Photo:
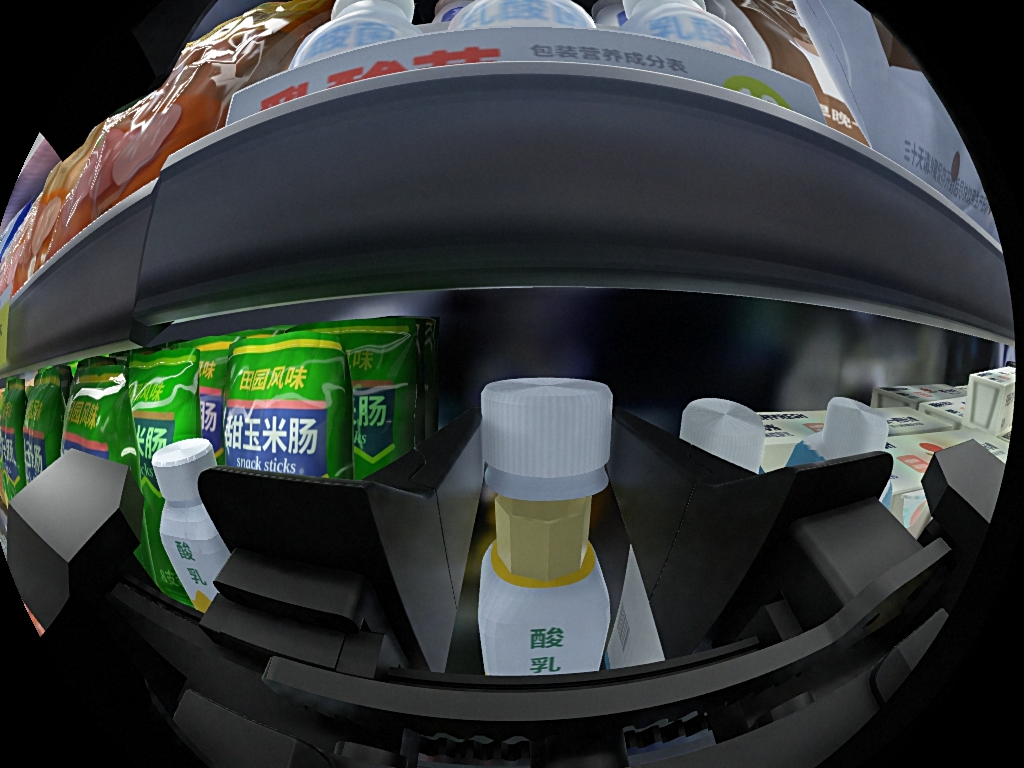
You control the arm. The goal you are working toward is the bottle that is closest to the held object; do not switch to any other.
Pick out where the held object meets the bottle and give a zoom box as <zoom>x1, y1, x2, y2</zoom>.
<zoom>370, 320, 650, 600</zoom>
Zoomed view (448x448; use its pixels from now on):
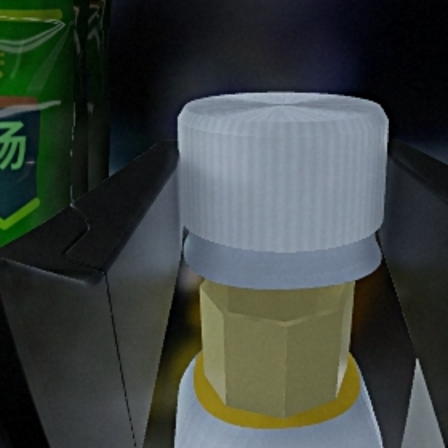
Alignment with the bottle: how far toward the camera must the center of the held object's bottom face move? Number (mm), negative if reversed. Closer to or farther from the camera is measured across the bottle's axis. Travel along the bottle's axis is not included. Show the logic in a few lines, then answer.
Lower end at (281, 246), bottle at (278, 283)
Gap along the axis ≈ 11.1 mm
Pushed straight on, it lands at (280, 297)
Its miss has a component of 13.6 px toward the camera
Scale that way ≈ 2.55 px/mm
Offset = 13.6 / 2.55 = 5.3 mm
Answer: -5.3
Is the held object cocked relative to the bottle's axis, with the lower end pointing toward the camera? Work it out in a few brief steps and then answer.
If it were straight, the held object would be seen about 64° from end-on
It's seen about 68° from end-on
Its rear end leans 68 - 64 = 4° away from the camera, so its lower end points toward the camera
Answer: Yes
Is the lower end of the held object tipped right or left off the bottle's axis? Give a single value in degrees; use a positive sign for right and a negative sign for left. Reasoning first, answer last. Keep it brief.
Lower end at (281, 246)
20 mm back along its center line: (282, 140)
If it were straight, that would be at (282, 142)
The difference has a component of 0.7 px right
At about 5.7 px/mm, that's 0.7 / 5.7 = 0.1 mm
Its rear end leans asin(0.1 / 20) = 0° that way
Answer: 0
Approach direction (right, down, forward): [0.02, 0.98, 0.21]
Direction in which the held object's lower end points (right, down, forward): [0.01, 0.99, 0.14]
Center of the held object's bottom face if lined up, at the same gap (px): (278, 234)
